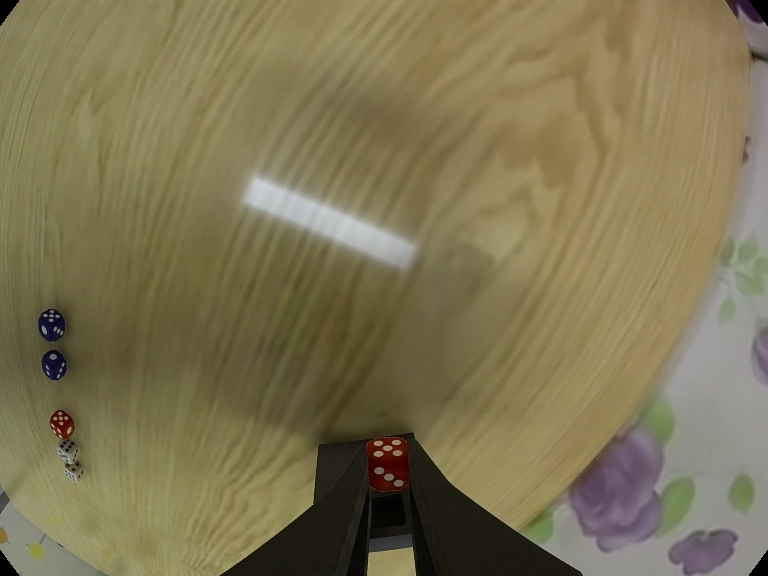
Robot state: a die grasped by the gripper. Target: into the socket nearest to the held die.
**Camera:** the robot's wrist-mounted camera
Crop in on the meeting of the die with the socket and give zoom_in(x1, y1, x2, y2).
zoom_in(340, 420, 460, 540)
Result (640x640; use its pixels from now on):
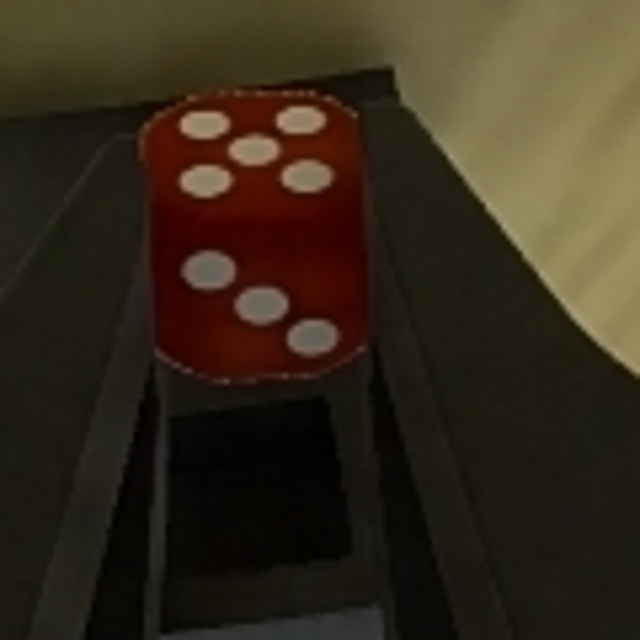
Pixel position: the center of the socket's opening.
(238,487)
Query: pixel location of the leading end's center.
(259,313)
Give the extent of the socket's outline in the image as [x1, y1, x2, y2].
[130, 394, 355, 583]
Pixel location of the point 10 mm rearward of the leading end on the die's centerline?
(256,197)
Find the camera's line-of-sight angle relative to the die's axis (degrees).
48°
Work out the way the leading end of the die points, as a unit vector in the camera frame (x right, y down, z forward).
[0.03, 0.99, 0.14]
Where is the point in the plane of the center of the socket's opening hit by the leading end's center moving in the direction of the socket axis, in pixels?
(287,448)
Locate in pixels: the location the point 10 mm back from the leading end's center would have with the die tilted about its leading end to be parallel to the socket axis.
(241,218)
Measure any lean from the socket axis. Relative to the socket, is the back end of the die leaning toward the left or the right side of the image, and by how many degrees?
Toward the right side, 7 degrees
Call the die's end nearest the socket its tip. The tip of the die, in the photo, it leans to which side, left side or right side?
left
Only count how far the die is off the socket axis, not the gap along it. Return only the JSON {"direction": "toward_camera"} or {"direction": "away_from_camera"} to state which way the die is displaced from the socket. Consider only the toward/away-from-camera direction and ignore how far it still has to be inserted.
{"direction": "away_from_camera"}
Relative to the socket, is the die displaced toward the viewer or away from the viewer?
Away from the viewer
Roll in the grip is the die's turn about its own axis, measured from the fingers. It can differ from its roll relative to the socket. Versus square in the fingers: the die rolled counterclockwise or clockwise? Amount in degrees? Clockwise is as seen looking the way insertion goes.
counterclockwise, 2°
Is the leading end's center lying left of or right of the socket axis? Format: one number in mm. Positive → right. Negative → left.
4.0
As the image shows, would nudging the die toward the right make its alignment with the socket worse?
Yes
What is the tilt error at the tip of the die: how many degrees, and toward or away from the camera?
10° toward the camera
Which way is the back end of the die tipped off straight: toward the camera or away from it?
The back end is tipped away from the camera.
